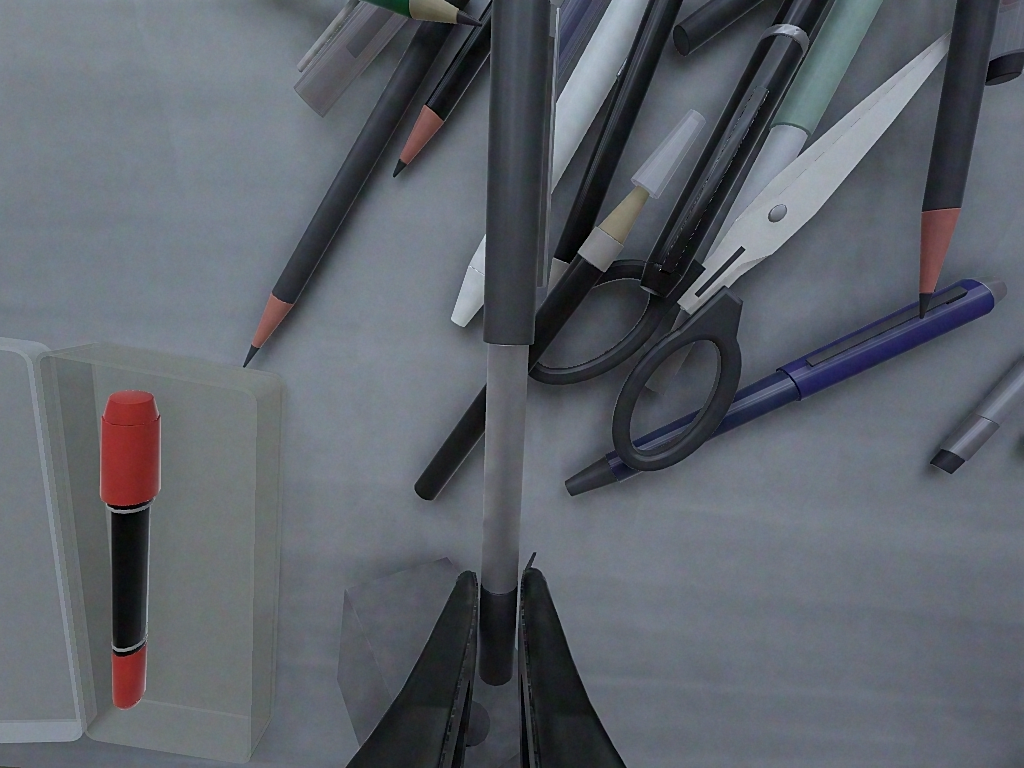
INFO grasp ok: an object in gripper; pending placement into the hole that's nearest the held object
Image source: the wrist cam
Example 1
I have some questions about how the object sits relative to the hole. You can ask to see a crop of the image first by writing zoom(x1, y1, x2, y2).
zoom(380, 478, 670, 768)
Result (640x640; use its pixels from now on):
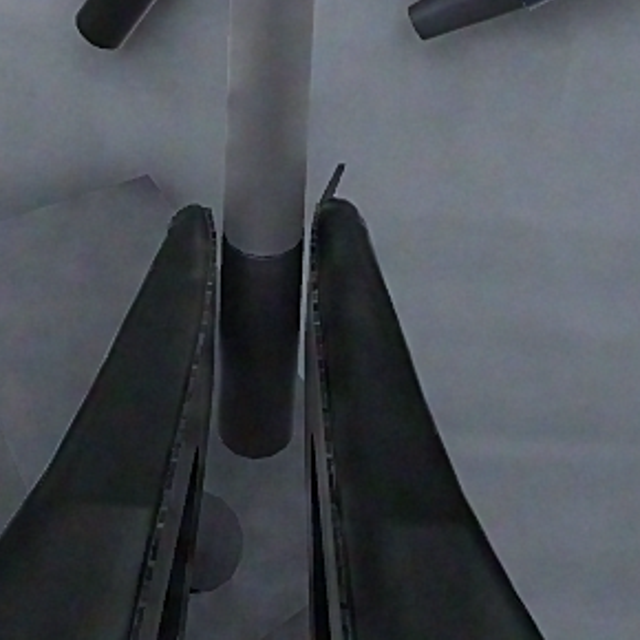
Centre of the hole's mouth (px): [195, 539]
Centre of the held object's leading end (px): [256, 425]
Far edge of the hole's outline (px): [206, 491]
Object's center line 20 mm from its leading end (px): [262, 261]
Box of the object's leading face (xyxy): [216, 392, 295, 461]
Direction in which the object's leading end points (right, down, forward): [-0.04, 0.98, 0.20]
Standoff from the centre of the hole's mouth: 0.021 m
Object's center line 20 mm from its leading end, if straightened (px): [289, 275]
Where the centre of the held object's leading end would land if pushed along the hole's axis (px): [225, 563]

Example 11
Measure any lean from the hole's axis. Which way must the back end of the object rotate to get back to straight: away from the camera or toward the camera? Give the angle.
Toward the camera, 4°

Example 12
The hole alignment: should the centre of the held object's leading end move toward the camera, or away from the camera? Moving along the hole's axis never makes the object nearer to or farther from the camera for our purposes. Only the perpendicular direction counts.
Away

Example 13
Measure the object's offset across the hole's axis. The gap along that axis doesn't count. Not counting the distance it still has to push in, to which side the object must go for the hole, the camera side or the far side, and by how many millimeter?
To the far side, 2 mm.

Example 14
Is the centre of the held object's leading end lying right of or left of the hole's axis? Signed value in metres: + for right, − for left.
0.004

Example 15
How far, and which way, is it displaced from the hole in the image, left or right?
4 mm right

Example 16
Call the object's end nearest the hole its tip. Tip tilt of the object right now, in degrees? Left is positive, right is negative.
-9°

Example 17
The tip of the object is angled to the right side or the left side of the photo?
It is angled to the right side.
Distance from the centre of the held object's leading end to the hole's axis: 0.004 m
